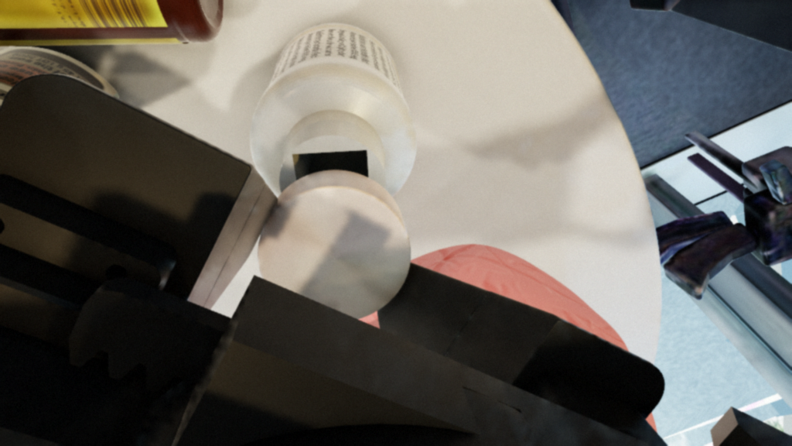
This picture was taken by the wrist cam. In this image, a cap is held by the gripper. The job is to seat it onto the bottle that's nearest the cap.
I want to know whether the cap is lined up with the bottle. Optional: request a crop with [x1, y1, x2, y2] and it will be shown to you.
[150, 80, 430, 360]
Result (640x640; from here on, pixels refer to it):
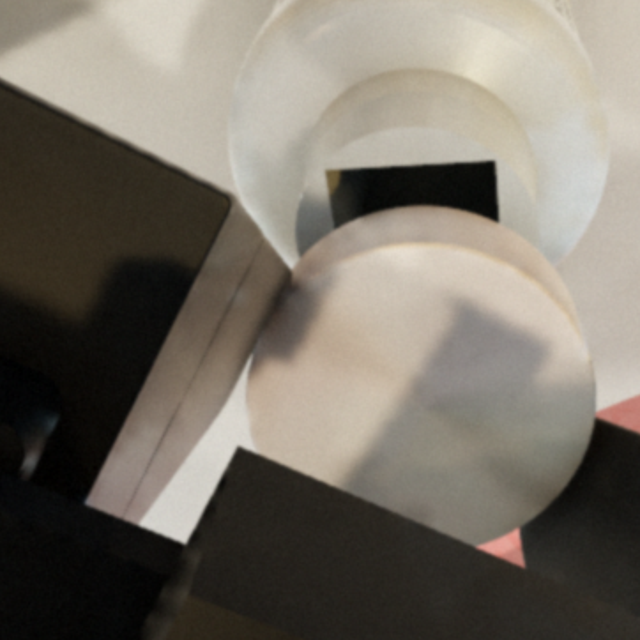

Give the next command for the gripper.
Tilt the cap's tail end 11° further from the camera, pivoting on its leading end. Shift the cap 10 mm nearer to the camera. Then slide it straight on.
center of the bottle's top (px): [418, 239]
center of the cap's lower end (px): [426, 357]
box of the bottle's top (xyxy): [294, 126, 539, 340]
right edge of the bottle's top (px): [539, 245]
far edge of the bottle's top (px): [415, 341]
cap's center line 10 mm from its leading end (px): [424, 392]
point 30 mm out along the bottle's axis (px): [412, 376]
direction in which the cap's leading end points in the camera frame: [-0.10, -0.38, 0.92]
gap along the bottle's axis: 12 mm
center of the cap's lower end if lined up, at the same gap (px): [416, 286]
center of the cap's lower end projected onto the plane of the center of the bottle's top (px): [427, 308]
